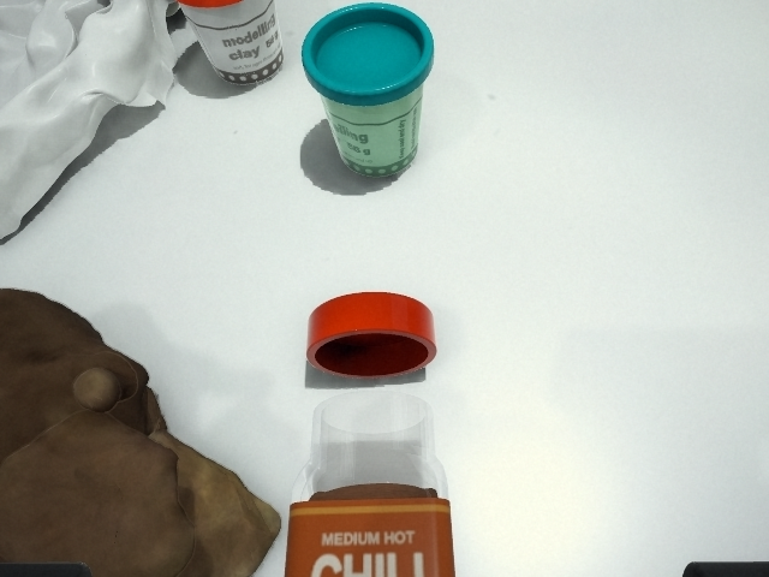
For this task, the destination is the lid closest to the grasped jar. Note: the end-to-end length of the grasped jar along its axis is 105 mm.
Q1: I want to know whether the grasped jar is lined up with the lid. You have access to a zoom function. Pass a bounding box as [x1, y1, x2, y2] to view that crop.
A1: [210, 247, 540, 577]
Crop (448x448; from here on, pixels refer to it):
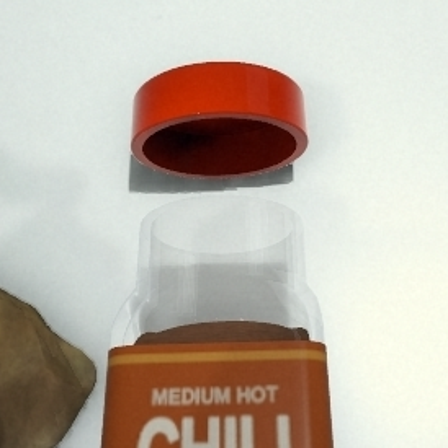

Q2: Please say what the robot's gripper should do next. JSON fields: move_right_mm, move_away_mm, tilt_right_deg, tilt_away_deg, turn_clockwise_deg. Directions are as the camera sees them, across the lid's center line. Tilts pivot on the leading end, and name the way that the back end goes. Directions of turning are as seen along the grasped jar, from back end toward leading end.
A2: {"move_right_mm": -0.1, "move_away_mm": 2.7, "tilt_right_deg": 1, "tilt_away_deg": 6, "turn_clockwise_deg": 0}
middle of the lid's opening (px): (219, 148)
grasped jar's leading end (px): (221, 227)
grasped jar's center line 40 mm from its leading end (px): (222, 414)
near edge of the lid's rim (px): (218, 117)
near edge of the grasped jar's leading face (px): (221, 194)
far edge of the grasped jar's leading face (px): (222, 255)
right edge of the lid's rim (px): (297, 146)
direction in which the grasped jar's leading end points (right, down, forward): [-0.01, -0.83, 0.56]
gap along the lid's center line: 20.7 mm
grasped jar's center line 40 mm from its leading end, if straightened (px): (226, 416)
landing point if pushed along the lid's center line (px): (220, 144)
